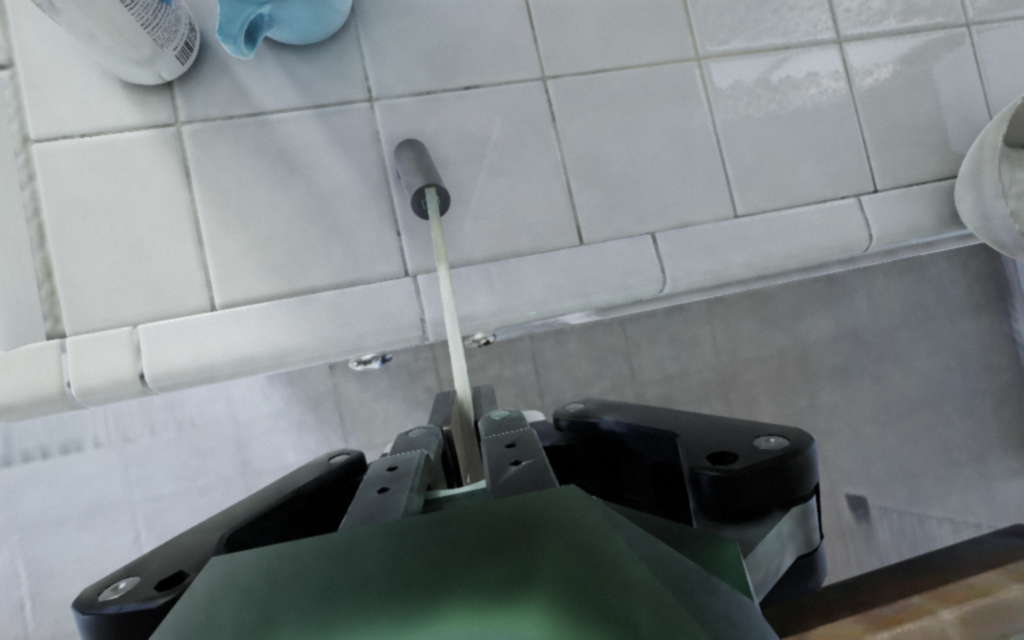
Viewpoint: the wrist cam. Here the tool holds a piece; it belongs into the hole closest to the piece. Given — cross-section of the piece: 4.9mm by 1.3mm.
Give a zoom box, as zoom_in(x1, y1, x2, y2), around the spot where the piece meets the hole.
zoom_in(360, 150, 460, 250)
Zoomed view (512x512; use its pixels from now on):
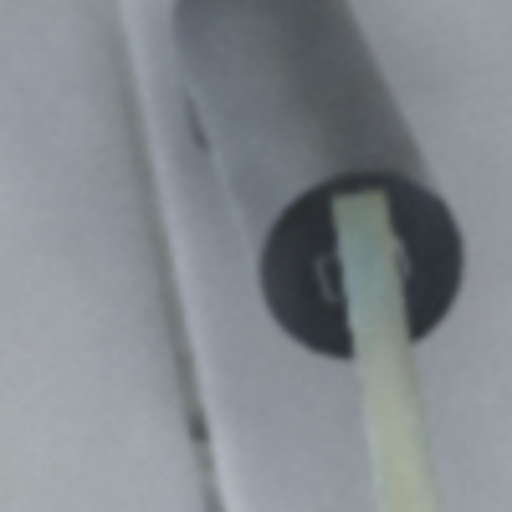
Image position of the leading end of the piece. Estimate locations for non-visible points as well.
(359, 199)
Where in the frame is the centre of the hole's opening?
(363, 268)
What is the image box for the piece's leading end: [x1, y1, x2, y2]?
[332, 189, 386, 210]
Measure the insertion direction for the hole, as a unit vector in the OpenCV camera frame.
[-0.30, -0.60, 0.74]
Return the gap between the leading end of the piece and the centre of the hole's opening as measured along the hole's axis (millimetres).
5
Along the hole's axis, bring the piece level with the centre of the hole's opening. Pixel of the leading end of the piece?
(350, 179)
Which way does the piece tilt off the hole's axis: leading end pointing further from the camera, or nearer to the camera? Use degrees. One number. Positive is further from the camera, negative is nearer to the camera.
-6
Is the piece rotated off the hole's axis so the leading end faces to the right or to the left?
right
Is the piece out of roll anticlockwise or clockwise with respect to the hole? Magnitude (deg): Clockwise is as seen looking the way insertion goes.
6° clockwise
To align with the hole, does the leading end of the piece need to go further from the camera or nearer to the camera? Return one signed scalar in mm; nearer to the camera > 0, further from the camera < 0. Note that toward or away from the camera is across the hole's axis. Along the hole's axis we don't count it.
-9
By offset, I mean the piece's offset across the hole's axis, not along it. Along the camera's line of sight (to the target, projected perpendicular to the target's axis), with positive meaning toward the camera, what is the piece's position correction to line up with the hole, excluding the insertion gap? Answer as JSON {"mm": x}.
{"mm": -9}
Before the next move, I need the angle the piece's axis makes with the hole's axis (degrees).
10
